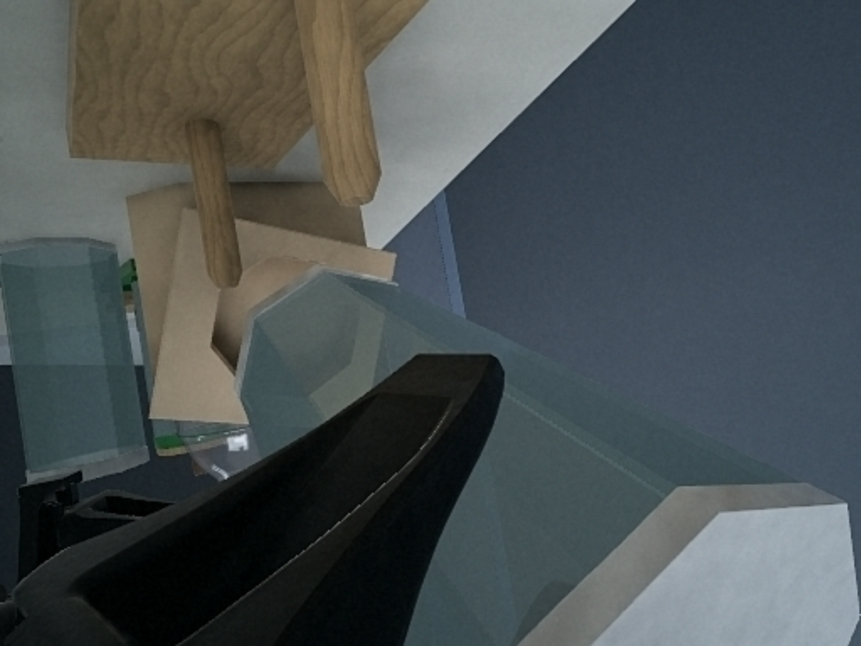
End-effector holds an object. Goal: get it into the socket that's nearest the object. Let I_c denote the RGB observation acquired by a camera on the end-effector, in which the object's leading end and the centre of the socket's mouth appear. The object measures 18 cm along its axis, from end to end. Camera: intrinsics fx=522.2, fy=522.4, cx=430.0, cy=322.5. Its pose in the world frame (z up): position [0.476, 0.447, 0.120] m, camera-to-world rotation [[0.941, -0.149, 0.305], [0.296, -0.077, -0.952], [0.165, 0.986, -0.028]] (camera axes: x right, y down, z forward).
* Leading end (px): (333, 358)
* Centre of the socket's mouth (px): (289, 327)
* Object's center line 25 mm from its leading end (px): (351, 378)
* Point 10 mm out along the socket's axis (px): (292, 329)
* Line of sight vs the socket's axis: 12.5 degrees
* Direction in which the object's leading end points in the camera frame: [-0.45, -0.25, 0.86]

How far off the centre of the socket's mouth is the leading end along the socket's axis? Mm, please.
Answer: Unclear when looking along the axis: probably 58 to 90 mm. A look from the side would help.
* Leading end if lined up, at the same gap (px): (322, 352)
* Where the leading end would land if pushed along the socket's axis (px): (298, 332)
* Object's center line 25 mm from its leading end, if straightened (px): (349, 370)

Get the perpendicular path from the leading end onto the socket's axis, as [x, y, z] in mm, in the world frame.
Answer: [-4.4, 1.3, -3.5]

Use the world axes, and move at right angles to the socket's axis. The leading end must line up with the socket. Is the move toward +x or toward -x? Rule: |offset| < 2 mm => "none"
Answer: -x

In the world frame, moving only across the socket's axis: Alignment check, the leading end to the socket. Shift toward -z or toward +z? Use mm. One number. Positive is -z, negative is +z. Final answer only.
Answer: 3.5

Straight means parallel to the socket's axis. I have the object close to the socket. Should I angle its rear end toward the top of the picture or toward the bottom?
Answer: Top

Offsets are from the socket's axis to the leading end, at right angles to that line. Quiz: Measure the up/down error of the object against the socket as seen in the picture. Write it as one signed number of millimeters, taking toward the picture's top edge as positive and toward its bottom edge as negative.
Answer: -3.2 mm

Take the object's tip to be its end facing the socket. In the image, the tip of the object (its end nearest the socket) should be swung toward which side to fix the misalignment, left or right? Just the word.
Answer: right

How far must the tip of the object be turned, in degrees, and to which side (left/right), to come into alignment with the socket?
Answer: 2.2 degrees, right
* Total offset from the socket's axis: 5.8 mm
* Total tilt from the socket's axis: 7.9 degrees
